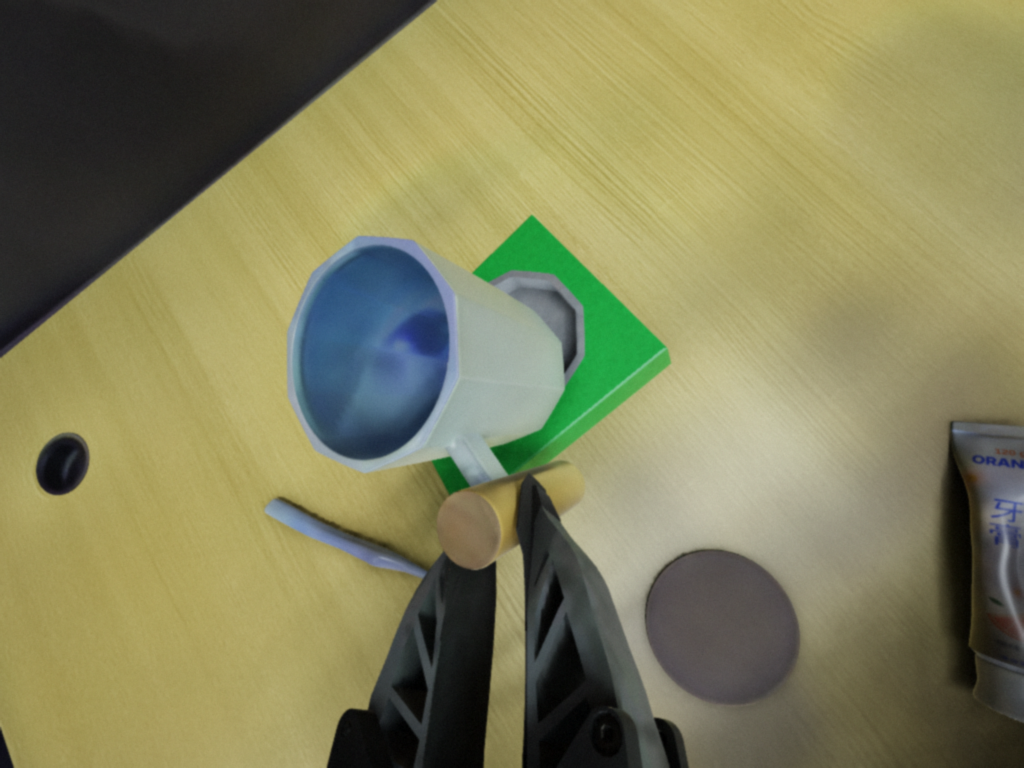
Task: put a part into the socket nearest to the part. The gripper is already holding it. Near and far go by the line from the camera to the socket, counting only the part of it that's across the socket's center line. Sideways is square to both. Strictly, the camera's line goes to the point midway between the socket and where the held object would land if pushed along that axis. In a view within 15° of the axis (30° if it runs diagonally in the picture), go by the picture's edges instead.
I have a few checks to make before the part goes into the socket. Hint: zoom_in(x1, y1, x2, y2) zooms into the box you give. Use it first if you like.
zoom_in(300, 170, 690, 560)
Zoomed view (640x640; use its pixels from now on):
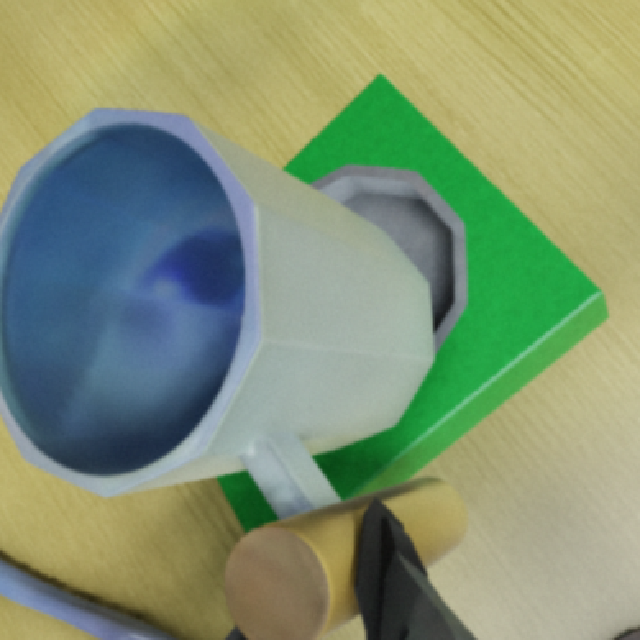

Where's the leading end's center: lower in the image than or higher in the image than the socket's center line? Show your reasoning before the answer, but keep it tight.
Leading end at (328, 334), socket at (344, 281)
Gap along the axis ≈ 8.7 mm
Pushed straight in, it lands at (339, 339)
Its miss has a component of 51.6 px toward the bottom of the picture
Scale that way ≈ 2.69 px/mm
Offset = 51.6 / 2.69 = 19.2 mm
So: Lower

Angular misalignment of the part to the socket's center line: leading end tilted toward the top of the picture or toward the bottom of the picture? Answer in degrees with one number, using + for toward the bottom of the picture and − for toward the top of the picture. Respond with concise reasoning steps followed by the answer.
Leading end at (328, 334)
50 mm back along its center line: (246, 321)
If it were straight, that would be at (250, 291)
The difference has a component of 26.6 px toward the bottom of the picture
At about 3.48 px/mm, that's 26.6 / 3.48 = 7.6 mm
Its back end leans asin(7.6 / 50) = 9° that way, so its leading end points toward the top of the picture
So: -9

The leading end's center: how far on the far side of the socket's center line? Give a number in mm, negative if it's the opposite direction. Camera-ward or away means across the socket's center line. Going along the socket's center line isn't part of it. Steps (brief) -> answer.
Leading end at (328, 334), socket at (344, 281)
Gap along the axis ≈ 8.7 mm
Pushed straight in, it lands at (339, 339)
Its miss has a component of 27.1 px nearer to the camera
Scale that way ≈ 2.31 px/mm
Offset = 27.1 / 2.31 = 11.7 mm
So: -11.7

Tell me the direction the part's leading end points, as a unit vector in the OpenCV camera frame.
[0.44, 0.05, 0.89]
